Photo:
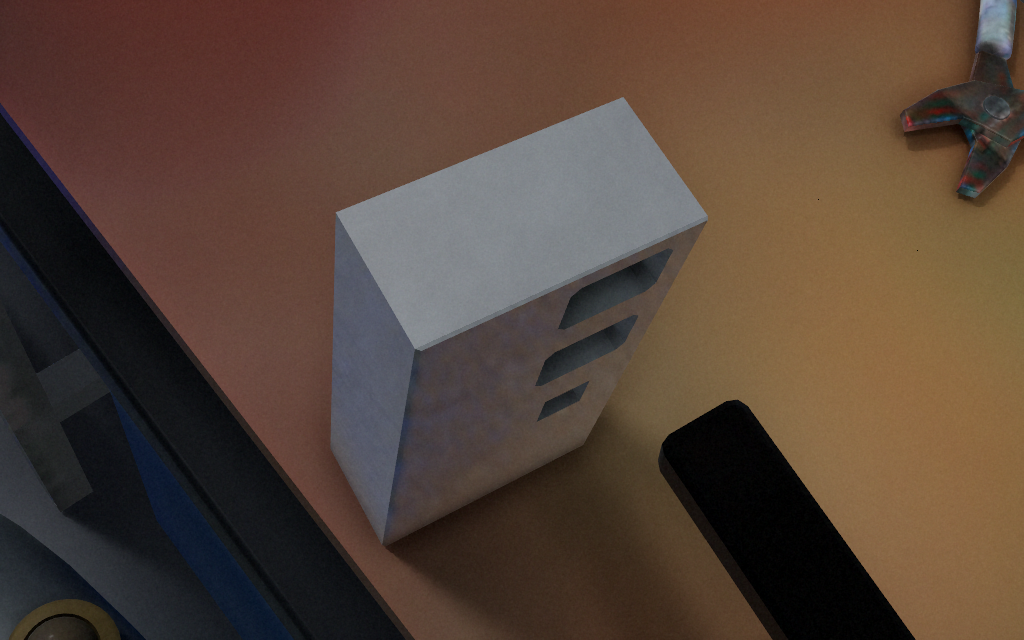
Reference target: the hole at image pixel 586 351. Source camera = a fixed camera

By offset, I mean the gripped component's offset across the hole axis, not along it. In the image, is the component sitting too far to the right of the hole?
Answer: Yes

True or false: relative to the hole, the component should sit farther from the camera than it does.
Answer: True

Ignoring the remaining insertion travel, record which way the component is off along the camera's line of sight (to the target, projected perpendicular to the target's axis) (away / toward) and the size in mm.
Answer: Toward, 8.5 mm

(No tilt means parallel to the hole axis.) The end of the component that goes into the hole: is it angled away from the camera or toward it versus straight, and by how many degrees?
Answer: Away from the camera, 3°

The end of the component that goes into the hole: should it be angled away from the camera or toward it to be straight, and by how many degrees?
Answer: Toward the camera, 3°

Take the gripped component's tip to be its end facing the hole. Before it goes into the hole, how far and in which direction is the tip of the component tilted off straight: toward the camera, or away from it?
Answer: 3° away from the camera
